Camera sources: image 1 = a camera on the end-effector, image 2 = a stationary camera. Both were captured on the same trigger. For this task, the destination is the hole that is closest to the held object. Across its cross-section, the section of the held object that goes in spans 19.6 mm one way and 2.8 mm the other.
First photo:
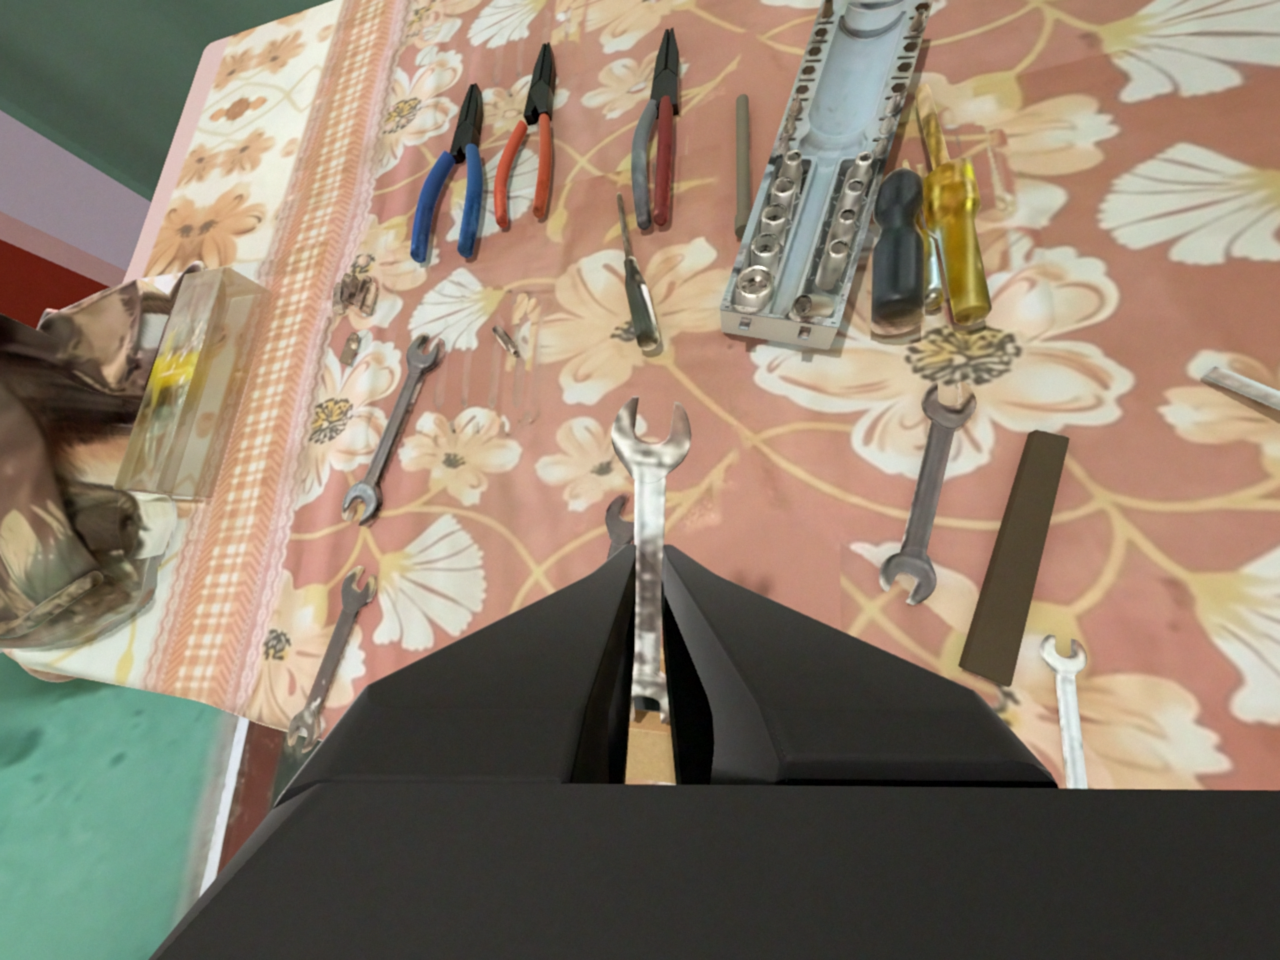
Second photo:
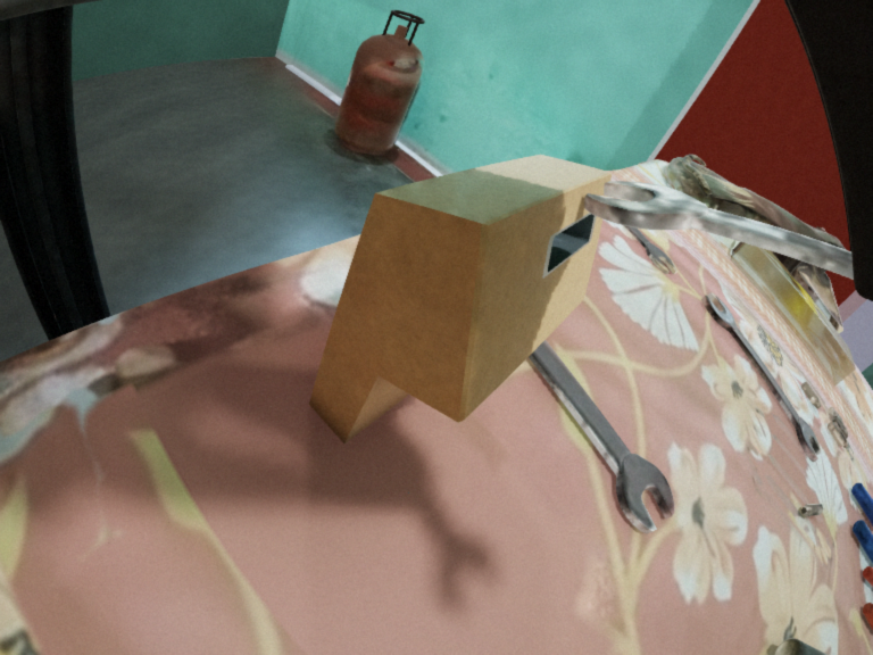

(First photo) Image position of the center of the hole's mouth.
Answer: (645, 701)

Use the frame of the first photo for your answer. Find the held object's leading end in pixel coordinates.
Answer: (646, 719)

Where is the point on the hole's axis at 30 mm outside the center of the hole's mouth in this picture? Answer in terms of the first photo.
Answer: (638, 624)

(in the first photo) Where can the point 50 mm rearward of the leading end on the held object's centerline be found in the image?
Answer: (650, 587)

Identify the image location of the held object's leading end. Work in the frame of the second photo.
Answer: (595, 193)

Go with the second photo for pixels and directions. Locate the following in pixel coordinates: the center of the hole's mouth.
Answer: (573, 239)

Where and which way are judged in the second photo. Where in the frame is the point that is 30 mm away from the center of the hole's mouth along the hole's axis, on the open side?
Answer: (712, 291)

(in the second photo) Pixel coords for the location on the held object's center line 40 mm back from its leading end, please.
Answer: (809, 249)

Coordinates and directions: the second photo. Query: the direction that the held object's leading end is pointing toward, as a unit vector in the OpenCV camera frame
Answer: [-0.71, -0.32, 0.63]

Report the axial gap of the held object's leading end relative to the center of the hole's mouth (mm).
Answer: 4 mm

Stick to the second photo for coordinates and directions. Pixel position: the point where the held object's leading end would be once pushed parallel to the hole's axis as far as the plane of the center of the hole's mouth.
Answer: (578, 188)

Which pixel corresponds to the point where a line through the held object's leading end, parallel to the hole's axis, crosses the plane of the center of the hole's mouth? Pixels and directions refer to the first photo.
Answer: (647, 729)

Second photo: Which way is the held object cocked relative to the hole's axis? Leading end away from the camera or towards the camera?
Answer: away

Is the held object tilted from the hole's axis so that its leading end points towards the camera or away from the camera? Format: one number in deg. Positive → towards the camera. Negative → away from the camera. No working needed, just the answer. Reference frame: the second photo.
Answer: -9

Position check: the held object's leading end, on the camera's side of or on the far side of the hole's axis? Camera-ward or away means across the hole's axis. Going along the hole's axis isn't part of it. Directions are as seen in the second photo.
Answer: camera's side

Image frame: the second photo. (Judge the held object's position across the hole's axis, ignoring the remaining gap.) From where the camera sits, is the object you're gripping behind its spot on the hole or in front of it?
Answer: In front

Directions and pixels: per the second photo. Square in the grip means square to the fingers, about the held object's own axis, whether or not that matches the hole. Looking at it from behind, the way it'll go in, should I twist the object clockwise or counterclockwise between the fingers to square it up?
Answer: counterclockwise

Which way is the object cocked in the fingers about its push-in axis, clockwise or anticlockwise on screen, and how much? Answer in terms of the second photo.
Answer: clockwise, 6°

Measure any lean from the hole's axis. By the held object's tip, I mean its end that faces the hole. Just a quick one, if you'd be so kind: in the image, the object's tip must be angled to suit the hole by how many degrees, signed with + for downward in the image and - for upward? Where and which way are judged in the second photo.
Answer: -5°

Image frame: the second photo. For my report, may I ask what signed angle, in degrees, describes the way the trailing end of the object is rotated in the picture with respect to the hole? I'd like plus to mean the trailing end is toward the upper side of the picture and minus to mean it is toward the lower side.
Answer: +5°

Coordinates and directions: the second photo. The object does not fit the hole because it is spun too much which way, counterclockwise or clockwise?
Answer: counterclockwise

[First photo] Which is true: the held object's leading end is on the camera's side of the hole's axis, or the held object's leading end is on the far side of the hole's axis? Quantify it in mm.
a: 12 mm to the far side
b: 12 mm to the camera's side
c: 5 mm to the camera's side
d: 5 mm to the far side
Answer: b
